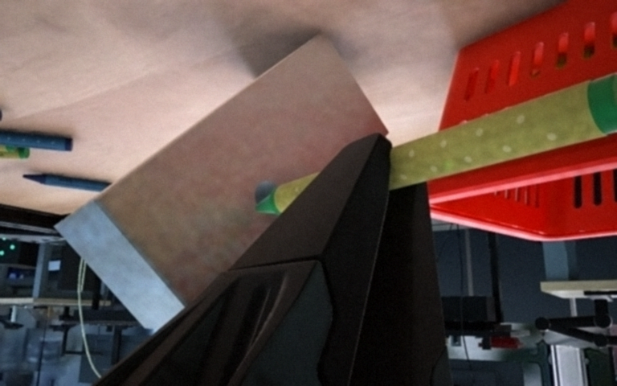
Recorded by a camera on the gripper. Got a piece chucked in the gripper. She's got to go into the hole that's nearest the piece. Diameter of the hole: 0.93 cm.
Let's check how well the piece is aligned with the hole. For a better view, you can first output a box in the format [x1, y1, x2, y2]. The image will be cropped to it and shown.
[200, 150, 320, 270]
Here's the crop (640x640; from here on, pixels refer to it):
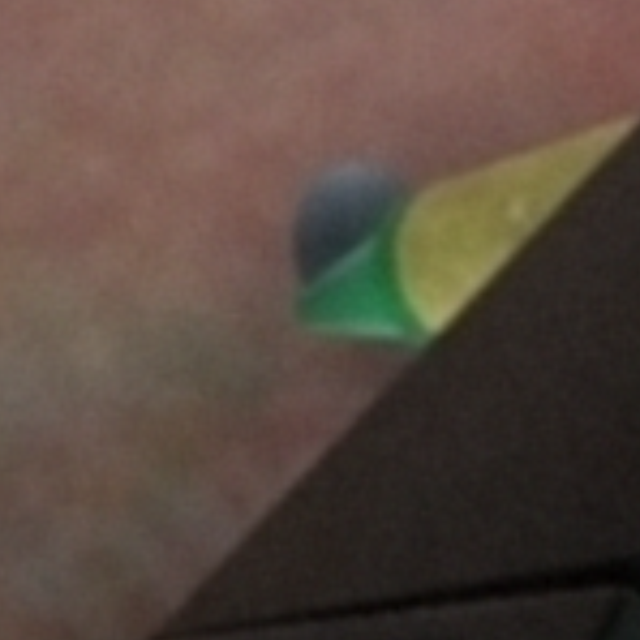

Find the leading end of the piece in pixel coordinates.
(309, 310)

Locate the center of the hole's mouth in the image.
(366, 249)

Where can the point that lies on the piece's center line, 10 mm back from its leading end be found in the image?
(419, 277)

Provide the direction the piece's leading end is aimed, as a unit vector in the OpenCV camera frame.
[-0.61, 0.18, 0.77]

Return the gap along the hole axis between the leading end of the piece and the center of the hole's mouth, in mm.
4

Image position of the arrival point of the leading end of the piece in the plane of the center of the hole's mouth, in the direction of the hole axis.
(273, 321)

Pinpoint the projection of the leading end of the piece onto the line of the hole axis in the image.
(403, 237)

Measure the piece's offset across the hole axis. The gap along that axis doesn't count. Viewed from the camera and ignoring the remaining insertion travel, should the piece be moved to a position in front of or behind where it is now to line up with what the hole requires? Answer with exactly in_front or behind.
behind

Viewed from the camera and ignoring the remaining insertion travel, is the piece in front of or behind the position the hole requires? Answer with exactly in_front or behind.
in_front

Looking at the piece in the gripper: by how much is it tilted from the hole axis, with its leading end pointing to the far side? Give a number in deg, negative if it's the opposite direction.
-1

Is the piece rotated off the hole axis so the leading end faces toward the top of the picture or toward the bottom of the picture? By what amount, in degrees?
0°
